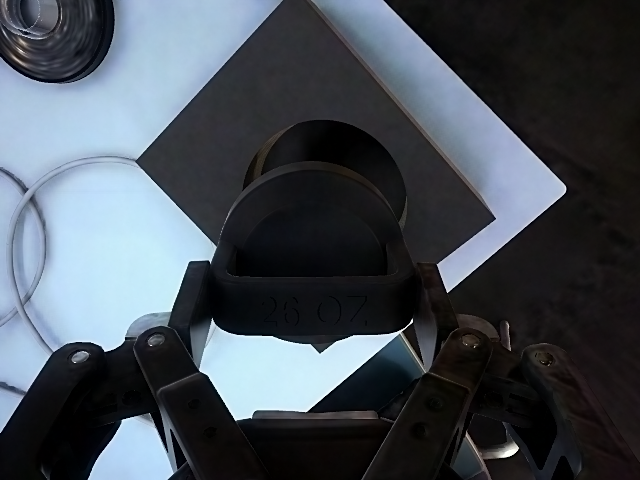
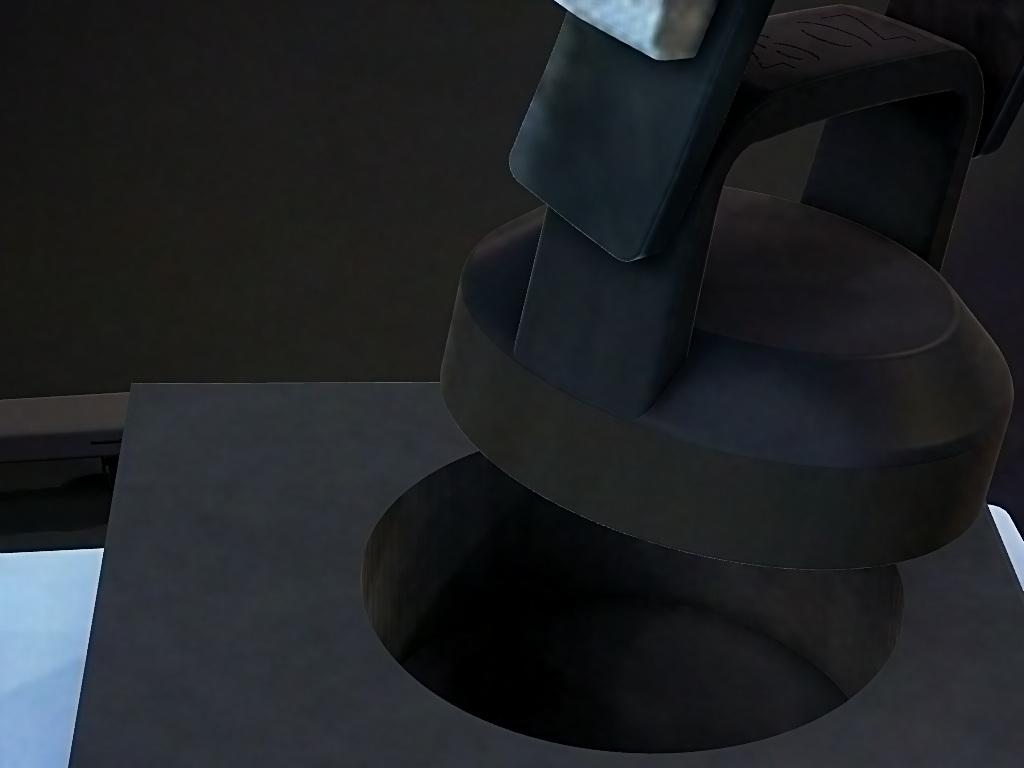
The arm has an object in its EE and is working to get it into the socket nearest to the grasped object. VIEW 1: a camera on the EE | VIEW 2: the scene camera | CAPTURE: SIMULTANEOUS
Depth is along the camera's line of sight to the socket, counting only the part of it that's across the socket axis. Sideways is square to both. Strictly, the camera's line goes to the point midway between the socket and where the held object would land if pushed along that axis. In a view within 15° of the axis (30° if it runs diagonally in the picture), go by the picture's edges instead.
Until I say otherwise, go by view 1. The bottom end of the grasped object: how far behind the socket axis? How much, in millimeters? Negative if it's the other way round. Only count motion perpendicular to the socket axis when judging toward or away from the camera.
10
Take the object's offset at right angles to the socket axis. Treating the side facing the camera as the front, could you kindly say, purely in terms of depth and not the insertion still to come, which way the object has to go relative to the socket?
Toward the front
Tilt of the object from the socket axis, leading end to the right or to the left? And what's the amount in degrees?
10° left
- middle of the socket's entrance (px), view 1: (322, 205)
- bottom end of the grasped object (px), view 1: (311, 248)
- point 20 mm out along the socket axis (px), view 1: (316, 215)
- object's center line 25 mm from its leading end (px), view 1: (312, 272)
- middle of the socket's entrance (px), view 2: (631, 575)
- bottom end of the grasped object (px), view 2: (712, 425)
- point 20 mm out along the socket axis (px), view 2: (639, 462)
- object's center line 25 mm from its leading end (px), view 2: (753, 259)
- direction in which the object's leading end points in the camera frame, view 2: [-0.18, 0.89, 0.43]
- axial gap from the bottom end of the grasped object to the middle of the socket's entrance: 31 mm
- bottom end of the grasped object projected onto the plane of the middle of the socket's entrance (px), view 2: (695, 608)
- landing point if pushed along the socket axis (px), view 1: (322, 228)
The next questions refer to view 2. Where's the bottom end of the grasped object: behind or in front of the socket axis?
in front
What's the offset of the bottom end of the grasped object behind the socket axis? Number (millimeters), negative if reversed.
-7
